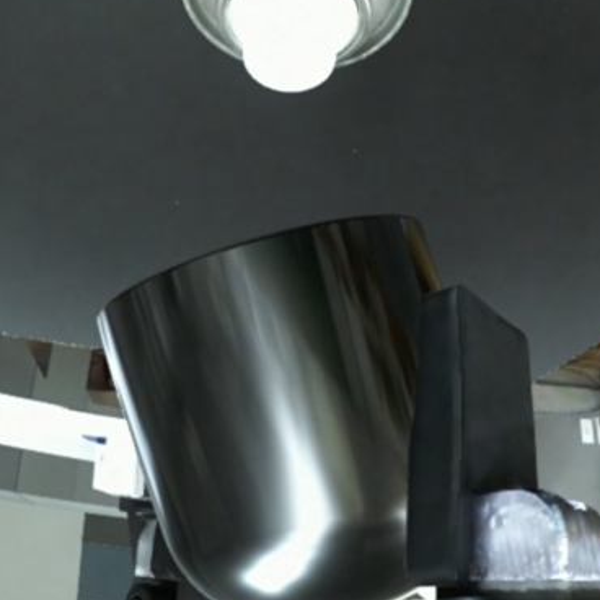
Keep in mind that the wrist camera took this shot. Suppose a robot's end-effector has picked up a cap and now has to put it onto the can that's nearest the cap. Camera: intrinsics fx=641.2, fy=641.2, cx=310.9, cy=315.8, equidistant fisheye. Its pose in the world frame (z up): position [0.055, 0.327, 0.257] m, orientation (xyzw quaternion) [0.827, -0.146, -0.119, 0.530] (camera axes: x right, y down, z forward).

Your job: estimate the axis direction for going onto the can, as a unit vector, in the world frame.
[0.00, 0.00, -1.00]
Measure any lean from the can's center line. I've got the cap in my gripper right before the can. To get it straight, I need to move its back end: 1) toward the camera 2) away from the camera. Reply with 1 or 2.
1
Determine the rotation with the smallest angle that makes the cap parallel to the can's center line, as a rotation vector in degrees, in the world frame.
[-24, -12, 0]
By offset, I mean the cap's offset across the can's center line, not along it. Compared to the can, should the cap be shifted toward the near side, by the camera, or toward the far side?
Toward the near side, 3.4 mm.
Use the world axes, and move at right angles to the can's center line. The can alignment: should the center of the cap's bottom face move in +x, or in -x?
+x
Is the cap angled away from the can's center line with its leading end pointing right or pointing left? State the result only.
left
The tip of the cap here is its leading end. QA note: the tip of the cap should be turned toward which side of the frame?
Right
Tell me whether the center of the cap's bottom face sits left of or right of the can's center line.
left
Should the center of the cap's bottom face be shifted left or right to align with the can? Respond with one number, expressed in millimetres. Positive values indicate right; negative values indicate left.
1.2
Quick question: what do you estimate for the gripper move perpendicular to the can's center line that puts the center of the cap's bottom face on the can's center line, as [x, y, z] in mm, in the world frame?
[2.7, 2.5, 0.0]
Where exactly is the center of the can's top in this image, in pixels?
(288, 62)
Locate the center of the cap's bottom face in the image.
(261, 277)
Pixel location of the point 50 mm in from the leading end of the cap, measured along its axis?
(353, 578)
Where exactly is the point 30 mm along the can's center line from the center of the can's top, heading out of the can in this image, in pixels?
(277, 187)
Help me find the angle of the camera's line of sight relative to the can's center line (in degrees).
43°
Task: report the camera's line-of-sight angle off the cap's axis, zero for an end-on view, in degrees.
80°
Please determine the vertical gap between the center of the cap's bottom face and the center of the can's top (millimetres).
45.2 mm
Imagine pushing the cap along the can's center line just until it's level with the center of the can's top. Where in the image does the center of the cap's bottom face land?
(281, 74)
